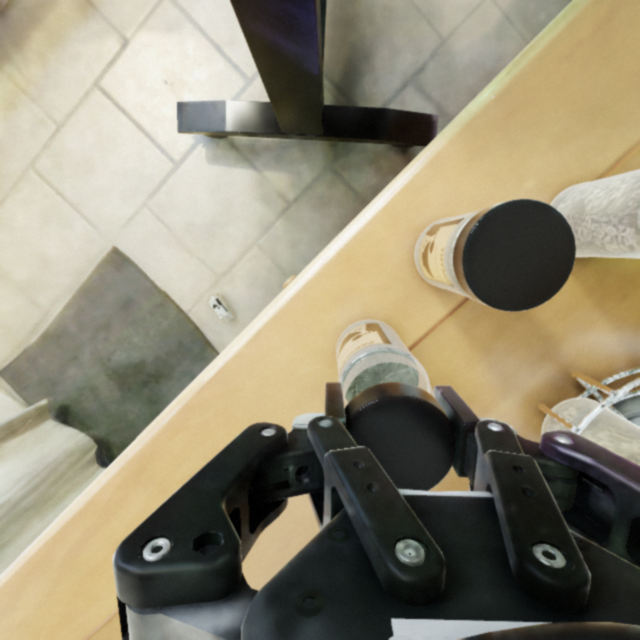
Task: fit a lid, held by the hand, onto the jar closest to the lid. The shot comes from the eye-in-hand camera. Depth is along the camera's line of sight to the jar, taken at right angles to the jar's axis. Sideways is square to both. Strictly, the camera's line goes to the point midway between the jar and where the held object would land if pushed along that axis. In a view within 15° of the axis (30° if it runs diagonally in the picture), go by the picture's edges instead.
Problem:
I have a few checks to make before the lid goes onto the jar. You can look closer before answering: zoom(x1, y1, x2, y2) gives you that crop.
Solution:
zoom(320, 330, 520, 530)
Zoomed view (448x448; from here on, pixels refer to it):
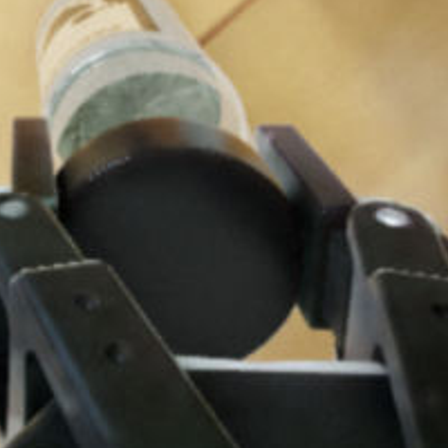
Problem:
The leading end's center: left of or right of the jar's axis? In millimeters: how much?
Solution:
2.6 mm left
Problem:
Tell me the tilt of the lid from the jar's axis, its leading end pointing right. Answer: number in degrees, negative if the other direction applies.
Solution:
+2
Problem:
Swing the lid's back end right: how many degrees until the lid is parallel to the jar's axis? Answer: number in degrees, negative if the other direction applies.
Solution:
+2
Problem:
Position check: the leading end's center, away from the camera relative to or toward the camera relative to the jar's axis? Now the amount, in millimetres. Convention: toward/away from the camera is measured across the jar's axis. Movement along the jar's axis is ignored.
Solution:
5.4 mm away
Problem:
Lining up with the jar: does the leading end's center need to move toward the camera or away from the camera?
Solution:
toward
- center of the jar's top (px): [144, 141]
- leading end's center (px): [162, 228]
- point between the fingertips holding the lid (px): [147, 162]
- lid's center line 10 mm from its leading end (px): [171, 261]
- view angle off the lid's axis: 33°
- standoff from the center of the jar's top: 26.3 mm
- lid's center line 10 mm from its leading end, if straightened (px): [172, 257]
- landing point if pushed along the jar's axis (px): [141, 168]
